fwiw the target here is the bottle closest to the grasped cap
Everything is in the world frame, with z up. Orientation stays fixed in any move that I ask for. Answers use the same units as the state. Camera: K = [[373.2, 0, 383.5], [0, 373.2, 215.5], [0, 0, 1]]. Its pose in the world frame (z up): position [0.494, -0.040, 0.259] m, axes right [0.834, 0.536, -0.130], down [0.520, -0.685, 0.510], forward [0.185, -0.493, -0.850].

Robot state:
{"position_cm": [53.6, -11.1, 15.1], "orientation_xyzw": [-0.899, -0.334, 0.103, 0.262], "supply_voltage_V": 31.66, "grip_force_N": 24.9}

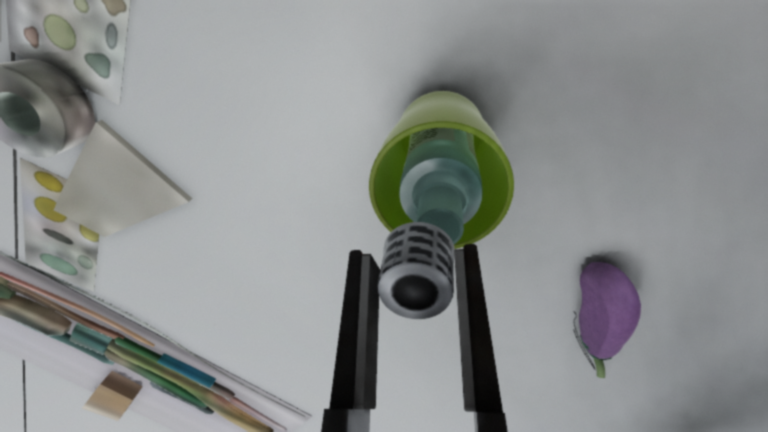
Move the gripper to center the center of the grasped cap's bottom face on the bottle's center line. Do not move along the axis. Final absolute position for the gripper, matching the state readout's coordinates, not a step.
[54.3, -10.7, 15.1]
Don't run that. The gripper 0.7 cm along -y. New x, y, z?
[53.6, -11.8, 15.1]
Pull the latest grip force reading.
24.9 N
